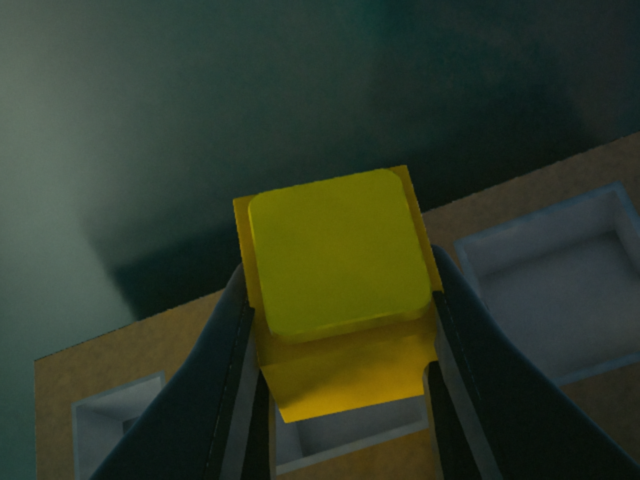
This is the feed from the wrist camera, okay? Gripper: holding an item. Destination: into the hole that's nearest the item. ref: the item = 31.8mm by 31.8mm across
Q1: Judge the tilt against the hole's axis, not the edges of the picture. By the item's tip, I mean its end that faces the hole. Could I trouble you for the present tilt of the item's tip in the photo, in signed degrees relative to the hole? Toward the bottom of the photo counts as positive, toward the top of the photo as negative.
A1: +1.7°

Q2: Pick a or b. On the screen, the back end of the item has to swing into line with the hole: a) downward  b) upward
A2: a

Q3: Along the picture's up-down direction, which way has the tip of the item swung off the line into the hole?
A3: Downward

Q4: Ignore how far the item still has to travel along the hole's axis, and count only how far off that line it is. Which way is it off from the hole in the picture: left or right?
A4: Right

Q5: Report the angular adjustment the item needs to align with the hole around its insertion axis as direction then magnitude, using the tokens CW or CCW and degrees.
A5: CCW 1.9

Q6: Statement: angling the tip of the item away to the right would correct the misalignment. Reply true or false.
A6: true

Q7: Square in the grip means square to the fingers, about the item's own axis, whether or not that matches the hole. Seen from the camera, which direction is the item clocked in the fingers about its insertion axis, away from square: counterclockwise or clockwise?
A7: counterclockwise

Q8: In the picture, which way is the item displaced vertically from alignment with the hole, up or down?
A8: Up

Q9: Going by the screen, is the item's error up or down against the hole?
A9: The error is up on the screen.
